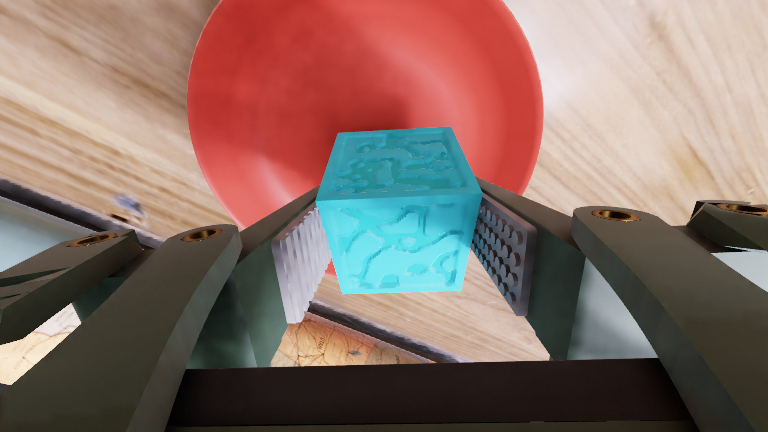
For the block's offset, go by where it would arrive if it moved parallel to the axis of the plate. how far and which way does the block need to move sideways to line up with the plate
14.0 mm left
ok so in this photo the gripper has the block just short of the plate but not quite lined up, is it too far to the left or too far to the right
too far to the right
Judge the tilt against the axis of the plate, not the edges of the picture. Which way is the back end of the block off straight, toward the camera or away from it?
Away from the camera, by 4°.
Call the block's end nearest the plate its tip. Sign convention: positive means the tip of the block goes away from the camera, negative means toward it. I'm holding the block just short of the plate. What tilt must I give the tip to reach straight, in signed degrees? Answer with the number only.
4
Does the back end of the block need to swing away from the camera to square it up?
No
